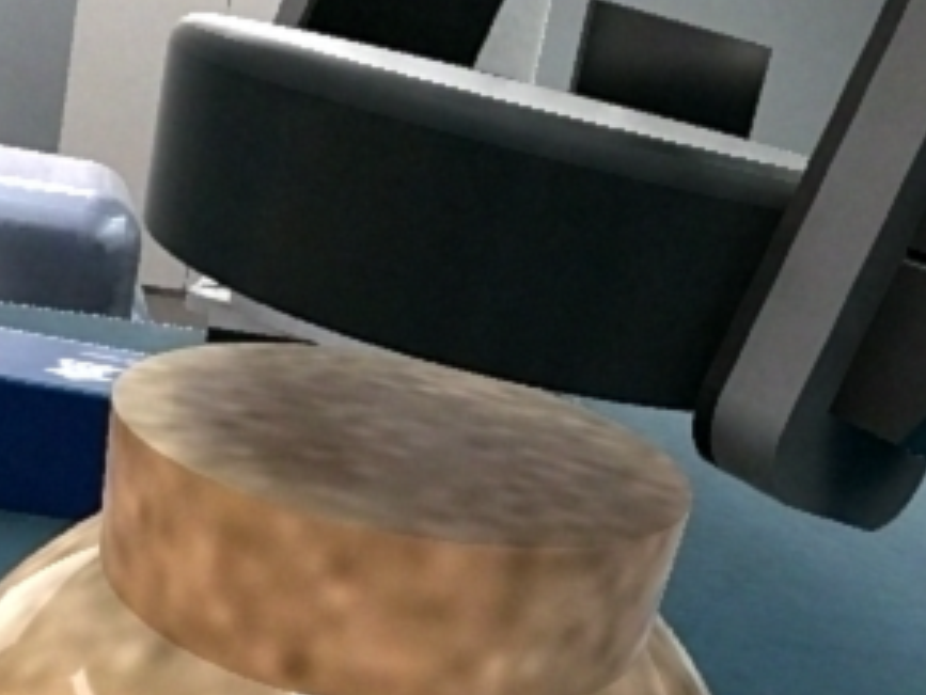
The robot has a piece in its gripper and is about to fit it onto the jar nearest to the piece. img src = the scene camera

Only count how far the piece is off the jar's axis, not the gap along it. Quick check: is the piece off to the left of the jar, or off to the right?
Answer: It's off to the right.
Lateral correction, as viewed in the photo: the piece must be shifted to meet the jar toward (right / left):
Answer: Left
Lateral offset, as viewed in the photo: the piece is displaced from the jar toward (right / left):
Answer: Right
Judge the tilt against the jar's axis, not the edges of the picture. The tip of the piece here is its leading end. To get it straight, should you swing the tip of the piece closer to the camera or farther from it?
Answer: closer
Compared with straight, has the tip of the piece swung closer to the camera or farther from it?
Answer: farther
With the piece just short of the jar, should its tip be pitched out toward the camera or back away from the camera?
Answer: Out toward the camera
